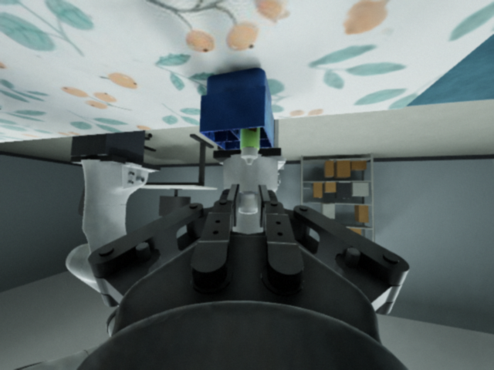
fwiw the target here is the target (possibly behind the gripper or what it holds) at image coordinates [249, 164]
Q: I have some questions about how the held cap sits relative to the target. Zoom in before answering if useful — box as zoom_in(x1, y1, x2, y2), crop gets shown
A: zoom_in(190, 140, 290, 240)
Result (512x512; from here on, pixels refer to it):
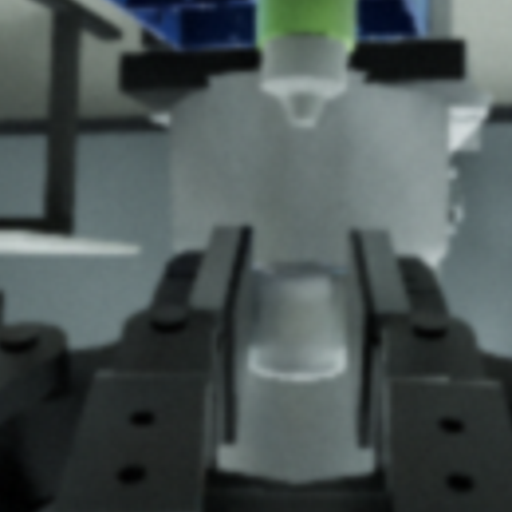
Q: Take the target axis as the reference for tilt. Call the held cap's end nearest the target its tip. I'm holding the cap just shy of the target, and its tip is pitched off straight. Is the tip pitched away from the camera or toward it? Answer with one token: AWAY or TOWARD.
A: TOWARD
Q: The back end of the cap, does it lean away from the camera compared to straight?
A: Yes
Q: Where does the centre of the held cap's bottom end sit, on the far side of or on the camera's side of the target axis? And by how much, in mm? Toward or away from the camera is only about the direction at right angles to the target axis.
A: Unclear from this view: somewhere between 8 mm to the camera's side and 8 mm to the far side. A closer look or another angle would help.
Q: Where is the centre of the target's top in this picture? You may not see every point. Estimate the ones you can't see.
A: (303, 123)
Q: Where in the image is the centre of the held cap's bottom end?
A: (299, 267)
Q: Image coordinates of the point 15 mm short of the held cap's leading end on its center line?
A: (297, 349)
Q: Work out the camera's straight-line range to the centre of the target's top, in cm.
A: 15.9 cm
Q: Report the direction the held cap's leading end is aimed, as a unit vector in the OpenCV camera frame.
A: [0.02, -1.00, -0.09]
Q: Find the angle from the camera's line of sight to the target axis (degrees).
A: 79.4°
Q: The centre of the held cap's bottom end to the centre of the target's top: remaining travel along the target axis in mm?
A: 26 mm
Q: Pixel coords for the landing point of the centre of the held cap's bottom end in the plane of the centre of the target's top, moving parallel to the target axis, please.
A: (302, 127)
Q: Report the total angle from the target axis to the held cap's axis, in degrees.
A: 8.9°
